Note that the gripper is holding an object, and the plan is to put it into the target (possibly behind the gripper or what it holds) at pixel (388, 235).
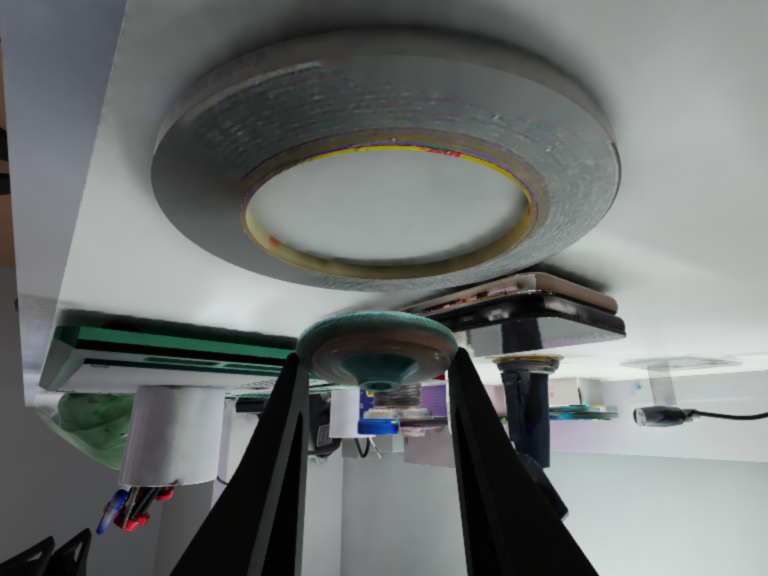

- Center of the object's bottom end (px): (377, 338)
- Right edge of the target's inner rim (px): (524, 234)
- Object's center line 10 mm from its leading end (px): (377, 373)
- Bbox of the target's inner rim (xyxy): [245, 150, 531, 279]
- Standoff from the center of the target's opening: 29.6 mm
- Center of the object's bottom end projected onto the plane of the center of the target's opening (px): (377, 241)
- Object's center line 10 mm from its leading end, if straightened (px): (377, 375)
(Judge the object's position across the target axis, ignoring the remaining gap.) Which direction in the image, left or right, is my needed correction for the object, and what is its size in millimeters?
Right, 3.3 mm
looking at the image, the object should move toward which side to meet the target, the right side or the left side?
the right side
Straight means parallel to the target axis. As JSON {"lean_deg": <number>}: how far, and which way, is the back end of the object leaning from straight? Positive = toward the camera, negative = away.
{"lean_deg": 11}
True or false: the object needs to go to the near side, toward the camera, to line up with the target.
True
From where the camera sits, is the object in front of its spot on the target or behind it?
behind
